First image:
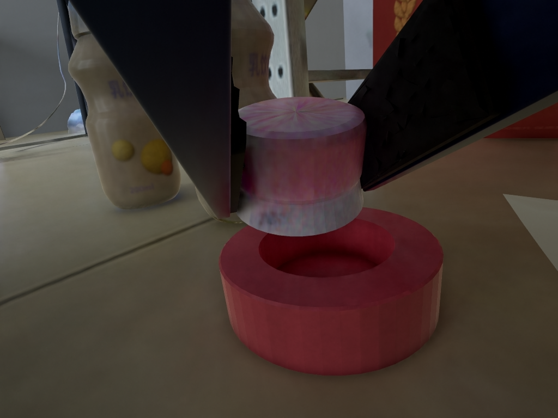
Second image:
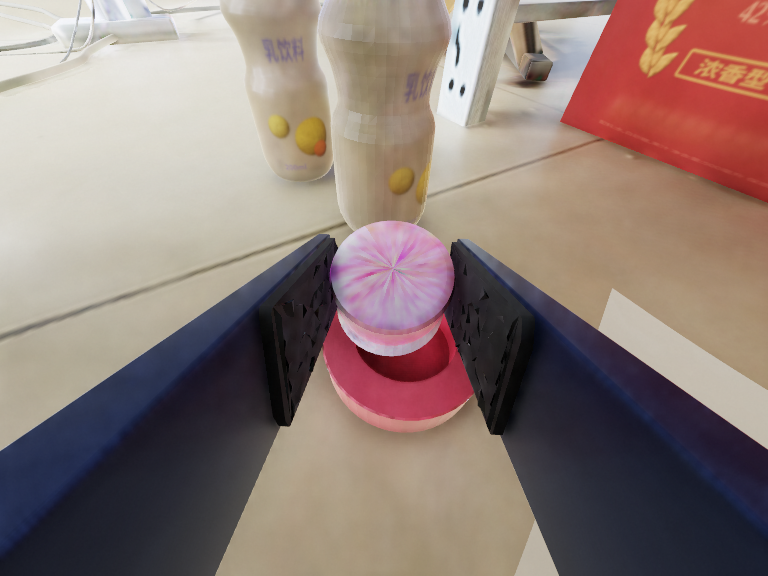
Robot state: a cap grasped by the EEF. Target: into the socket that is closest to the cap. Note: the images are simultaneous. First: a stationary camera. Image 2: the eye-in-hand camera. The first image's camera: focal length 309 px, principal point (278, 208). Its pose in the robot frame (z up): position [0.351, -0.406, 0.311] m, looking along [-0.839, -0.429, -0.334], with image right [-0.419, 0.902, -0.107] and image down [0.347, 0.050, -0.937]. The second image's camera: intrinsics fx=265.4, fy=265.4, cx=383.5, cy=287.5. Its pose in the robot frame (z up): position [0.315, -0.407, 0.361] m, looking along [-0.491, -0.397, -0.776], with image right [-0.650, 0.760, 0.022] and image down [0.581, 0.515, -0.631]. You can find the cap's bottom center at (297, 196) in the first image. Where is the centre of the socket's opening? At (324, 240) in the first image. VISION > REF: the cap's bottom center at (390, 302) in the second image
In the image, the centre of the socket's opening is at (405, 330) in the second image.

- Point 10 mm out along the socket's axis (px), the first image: (322, 211)
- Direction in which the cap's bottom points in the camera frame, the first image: [0.05, 0.83, 0.55]
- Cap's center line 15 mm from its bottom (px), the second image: (391, 284)
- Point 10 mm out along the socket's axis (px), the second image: (407, 316)
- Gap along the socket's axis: 15.4 mm
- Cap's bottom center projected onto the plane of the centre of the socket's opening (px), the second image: (388, 324)
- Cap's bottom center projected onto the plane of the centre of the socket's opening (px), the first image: (301, 241)
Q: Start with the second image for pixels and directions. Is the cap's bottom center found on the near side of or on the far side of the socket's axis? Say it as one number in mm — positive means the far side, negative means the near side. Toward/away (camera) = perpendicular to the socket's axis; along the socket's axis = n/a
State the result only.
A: 1.9
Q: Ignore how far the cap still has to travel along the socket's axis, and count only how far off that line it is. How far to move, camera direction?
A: 1.9 mm toward the camera.
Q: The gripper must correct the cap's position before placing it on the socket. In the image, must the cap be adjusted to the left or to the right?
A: To the right
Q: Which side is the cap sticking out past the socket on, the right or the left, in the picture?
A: left
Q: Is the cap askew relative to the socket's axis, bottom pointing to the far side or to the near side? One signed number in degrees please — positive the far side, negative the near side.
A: 14
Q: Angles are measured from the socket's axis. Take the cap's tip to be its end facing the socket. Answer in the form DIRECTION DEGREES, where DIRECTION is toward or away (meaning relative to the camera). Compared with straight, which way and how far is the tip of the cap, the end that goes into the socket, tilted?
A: away 14
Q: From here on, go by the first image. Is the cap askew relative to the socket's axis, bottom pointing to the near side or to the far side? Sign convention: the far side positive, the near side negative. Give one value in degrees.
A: 14
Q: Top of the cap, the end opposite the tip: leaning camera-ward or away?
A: Camera-ward
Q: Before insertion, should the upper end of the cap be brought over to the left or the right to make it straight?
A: left
